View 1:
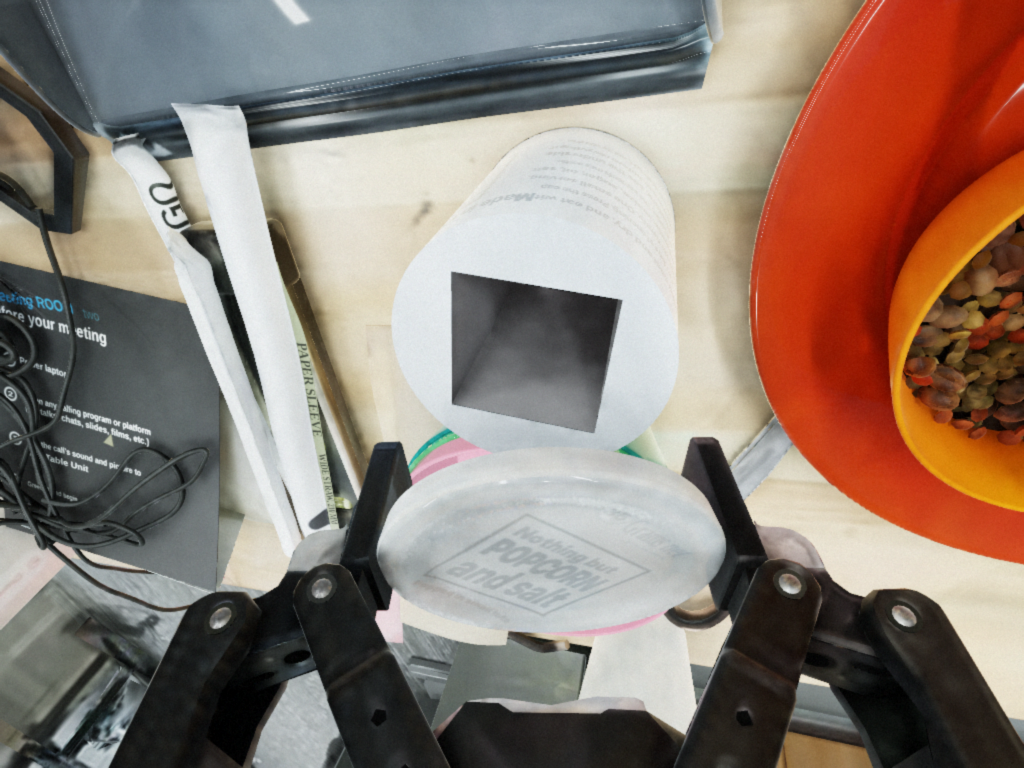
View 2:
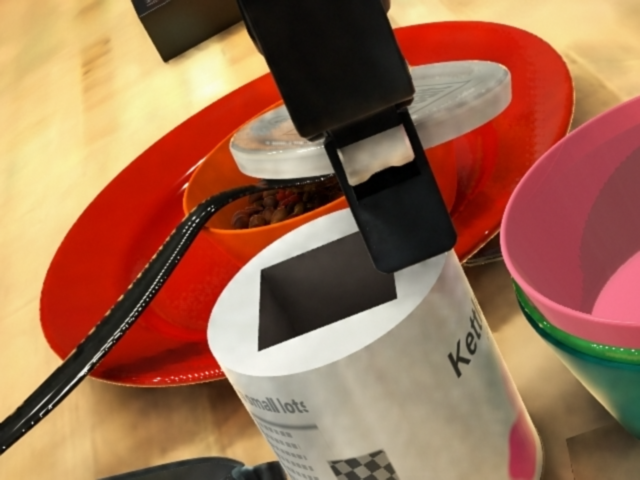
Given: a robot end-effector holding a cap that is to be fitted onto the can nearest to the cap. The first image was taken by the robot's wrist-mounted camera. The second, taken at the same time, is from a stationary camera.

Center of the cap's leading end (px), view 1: (547, 543)
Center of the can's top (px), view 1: (527, 358)
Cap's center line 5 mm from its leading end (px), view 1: (548, 563)
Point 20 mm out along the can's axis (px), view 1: (508, 406)
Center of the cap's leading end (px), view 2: (373, 128)
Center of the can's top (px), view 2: (324, 283)
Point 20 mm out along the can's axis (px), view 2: (294, 228)
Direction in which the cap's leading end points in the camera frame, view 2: [0.26, 0.92, 0.30]
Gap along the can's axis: 3.18 cm
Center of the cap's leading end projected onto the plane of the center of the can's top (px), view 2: (416, 218)
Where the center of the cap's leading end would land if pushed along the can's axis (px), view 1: (567, 452)

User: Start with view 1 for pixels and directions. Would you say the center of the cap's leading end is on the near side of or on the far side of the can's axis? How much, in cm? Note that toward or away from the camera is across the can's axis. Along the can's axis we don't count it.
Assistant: 2.77 cm to the far side

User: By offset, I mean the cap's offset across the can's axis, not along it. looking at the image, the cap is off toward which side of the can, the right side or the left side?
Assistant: the right side

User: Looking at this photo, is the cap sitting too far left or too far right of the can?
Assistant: It's sitting too far right.

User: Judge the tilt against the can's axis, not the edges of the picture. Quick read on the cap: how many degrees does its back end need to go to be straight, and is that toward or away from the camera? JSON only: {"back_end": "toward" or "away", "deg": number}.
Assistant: {"back_end": "toward", "deg": 8}

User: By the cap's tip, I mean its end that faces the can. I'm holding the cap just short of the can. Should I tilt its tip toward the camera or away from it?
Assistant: Away from the camera.

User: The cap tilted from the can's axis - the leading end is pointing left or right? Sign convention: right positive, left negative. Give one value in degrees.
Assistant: -15

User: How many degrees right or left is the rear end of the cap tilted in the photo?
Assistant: 15° right.
